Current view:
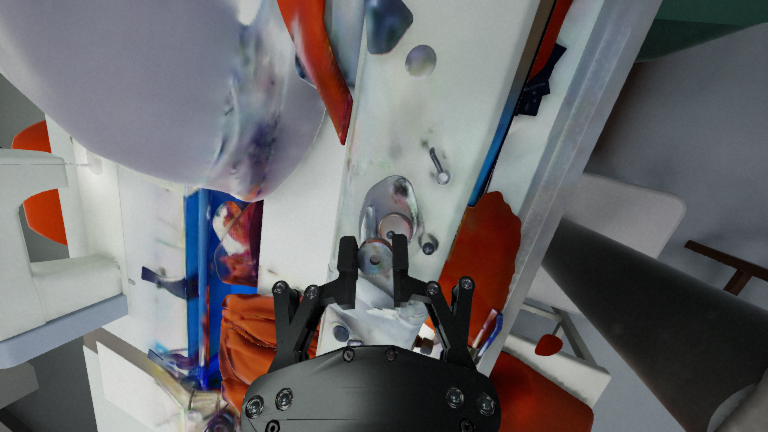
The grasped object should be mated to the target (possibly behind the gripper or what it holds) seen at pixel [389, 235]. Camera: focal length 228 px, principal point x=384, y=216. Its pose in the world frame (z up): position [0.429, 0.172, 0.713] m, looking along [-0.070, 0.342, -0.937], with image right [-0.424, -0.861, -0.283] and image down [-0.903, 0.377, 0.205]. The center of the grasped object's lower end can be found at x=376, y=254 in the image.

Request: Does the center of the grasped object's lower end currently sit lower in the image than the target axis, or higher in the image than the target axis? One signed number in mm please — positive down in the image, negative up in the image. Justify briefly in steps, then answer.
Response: Leading end at x=376, y=254, target at x=389, y=235
Gap along the axis ≈ 30.4 mm
Pushed straight on, it lands at x=389, y=238
Its miss has a component of 3.0 px down in the image
Scale that way ≈ 1.34 px/mm
Offset = 3.0 / 1.34 = 2.2 mm
=> 2.2
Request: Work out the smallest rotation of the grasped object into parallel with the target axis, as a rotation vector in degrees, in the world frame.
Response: [-13, 7, 0]
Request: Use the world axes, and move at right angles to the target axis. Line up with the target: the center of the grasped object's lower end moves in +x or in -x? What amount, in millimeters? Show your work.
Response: Move right ≈ 0.2 mm, along [-0.44, -0.90, 0.00]
Move down in the image ≈ -2.3 mm, along [-0.90, 0.44, 0.00]
x: 0.2 × -0.44 + -2.3 × -0.9 = 2.0 mm
=> +x, 2.0 mm
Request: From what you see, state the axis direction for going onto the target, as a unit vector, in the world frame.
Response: [0.00, 0.00, -1.00]
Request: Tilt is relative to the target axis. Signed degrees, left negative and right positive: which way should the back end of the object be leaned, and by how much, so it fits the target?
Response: -15°
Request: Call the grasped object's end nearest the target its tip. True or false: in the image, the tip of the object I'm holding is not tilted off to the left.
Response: False
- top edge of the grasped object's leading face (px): x=375, y=236
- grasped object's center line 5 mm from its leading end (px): x=375, y=257
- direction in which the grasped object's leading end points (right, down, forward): [0.03, -0.22, 0.97]
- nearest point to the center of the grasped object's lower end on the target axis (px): x=376, y=250
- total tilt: 15°
